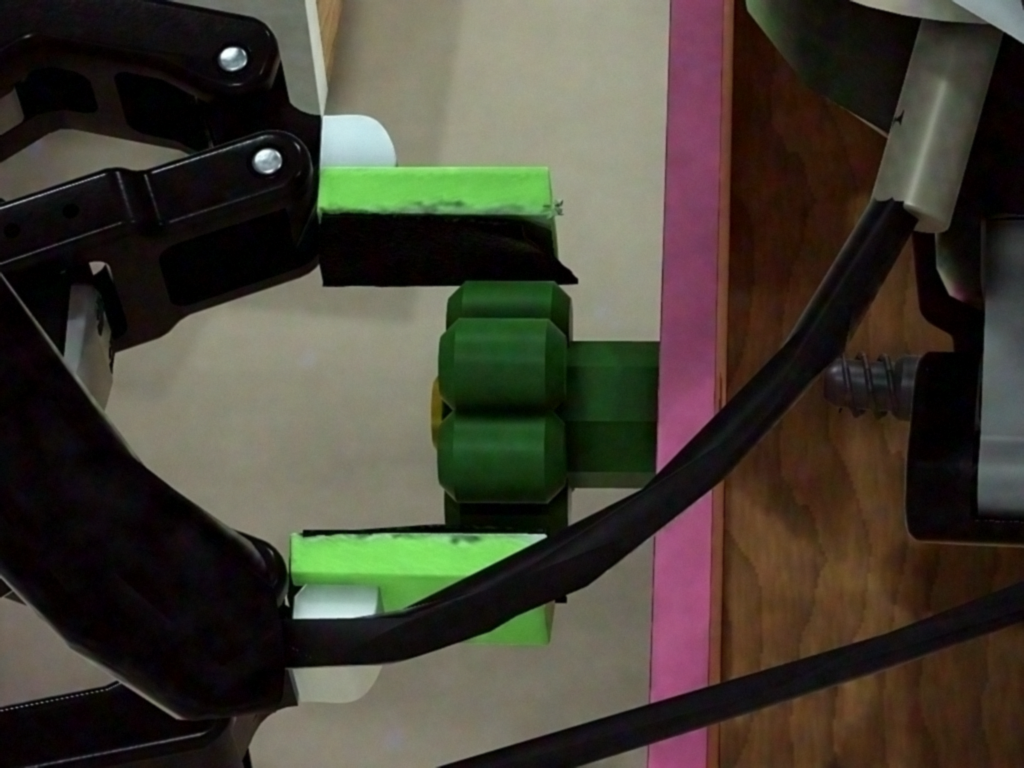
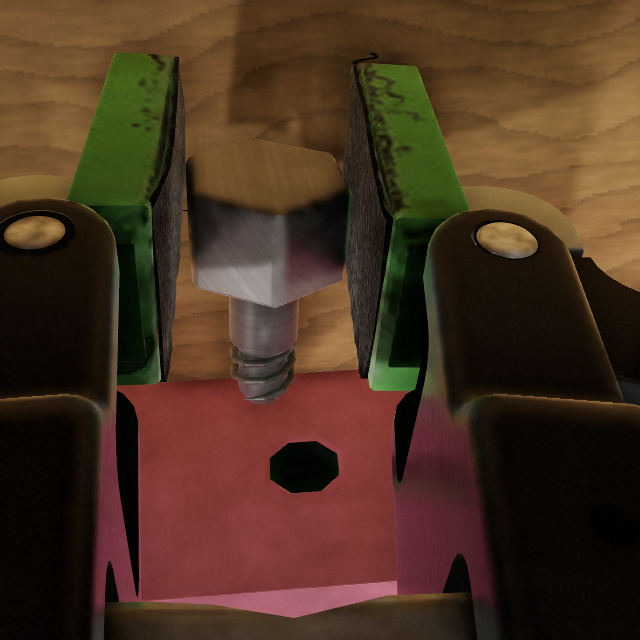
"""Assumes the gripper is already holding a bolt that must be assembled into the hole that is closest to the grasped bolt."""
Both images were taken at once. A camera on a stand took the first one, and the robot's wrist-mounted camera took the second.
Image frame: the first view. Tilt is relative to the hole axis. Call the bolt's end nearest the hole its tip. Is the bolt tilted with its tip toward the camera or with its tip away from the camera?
It's tilted 2° with its tip away from the camera.
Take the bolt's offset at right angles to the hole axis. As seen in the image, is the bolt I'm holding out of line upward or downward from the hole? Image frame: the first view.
upward
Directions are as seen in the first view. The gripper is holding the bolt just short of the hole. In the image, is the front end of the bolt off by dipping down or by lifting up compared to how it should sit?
up
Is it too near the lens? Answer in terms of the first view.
No
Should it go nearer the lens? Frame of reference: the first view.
Yes
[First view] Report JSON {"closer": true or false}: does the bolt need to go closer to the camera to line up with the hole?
{"closer": true}
